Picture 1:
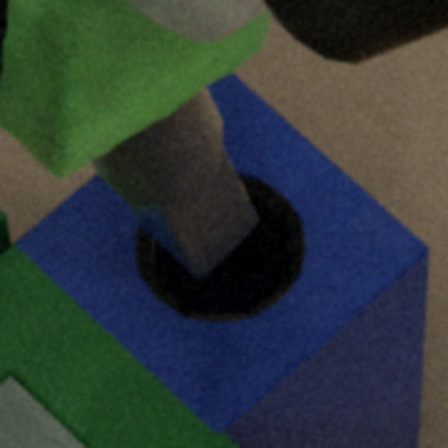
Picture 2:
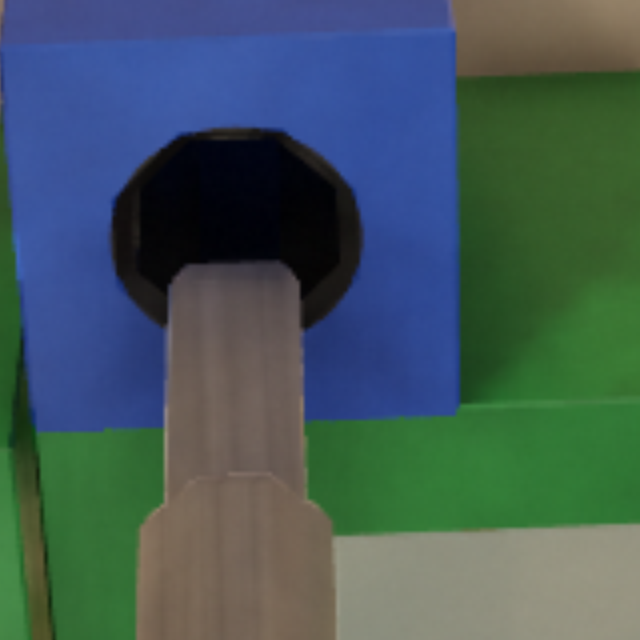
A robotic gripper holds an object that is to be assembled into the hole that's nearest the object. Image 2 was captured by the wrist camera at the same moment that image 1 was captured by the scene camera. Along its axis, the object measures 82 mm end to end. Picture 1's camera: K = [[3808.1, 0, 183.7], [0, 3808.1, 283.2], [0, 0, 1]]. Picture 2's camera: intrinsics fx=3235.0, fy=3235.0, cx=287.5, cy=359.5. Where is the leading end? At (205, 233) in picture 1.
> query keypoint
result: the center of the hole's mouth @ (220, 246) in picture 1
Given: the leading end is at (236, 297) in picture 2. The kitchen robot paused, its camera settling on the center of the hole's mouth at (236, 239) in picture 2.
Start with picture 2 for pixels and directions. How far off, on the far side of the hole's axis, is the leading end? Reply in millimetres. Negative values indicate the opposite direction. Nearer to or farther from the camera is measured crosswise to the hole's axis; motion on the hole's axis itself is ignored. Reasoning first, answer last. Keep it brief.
Picture 2: leading end at (236, 297), hole at (236, 239)
Picture 1: leading end at (205, 233), hole at (220, 246)
Let g be the gap along the axis, d the offset away from picture 2's camera, and s the offset to the right in picture 2
s ≈ 0.0 mm
In picture 2 it looks 3.6 mm out along the axis: 0.48 g + 0.88 d = 3.6
In picture 1 it looks 1.3 mm out along the axis: 0.47 g - 0.55 d - 0.69 s = 1.3
Solving: g = 4.6 mm, d = 1.6 mm
Answer: 1.6

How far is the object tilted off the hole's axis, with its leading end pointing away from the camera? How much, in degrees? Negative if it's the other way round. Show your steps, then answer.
If it were straight, the object would be seen about 30° from end-on
It's seen about 42° from end-on
Its back end leans 42 - 30 = 12° away from the camera, so its leading end points toward the camera
Answer: -12
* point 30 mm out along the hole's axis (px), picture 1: (212, 84)
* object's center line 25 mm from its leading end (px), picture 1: (153, 135)
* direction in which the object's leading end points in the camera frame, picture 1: [0.19, 0.33, 0.93]
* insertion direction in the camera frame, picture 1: [0.03, 0.46, 0.89]
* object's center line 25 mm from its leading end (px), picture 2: (237, 591)
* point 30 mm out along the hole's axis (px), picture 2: (237, 501)
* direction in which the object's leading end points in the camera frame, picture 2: [-0.02, -0.68, 0.74]
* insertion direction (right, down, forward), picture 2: [-0.02, -0.51, 0.86]
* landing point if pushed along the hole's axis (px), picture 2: (236, 262)
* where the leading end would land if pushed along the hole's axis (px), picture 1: (207, 255)
